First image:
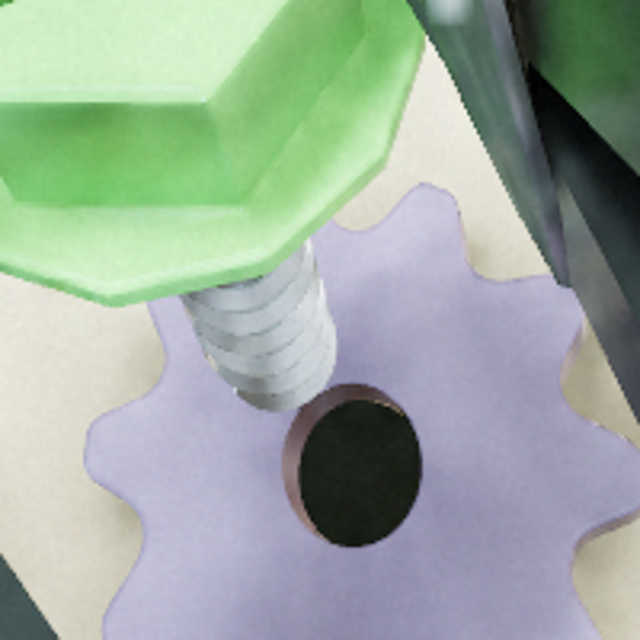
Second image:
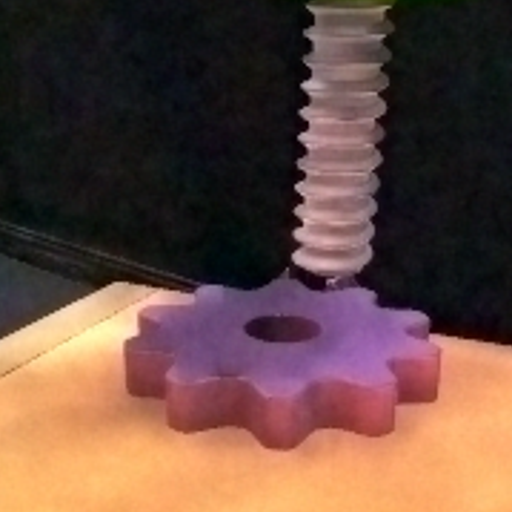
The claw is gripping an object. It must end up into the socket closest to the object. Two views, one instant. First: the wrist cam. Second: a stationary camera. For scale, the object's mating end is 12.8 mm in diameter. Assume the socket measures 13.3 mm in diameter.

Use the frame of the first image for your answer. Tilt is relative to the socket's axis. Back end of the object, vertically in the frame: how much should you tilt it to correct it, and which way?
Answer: 12°, down

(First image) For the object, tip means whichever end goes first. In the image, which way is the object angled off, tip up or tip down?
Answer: Tip down

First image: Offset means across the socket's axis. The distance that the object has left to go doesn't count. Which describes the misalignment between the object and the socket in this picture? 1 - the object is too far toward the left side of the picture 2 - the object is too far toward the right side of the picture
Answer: 1

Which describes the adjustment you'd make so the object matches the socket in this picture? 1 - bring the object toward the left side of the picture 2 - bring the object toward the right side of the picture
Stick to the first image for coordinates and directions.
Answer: 2

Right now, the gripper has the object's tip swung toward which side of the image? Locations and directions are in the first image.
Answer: Left

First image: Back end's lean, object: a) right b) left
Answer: a

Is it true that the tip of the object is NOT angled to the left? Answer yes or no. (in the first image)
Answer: no

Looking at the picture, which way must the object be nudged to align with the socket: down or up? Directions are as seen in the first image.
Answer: Down

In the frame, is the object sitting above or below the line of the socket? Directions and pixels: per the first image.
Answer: Above
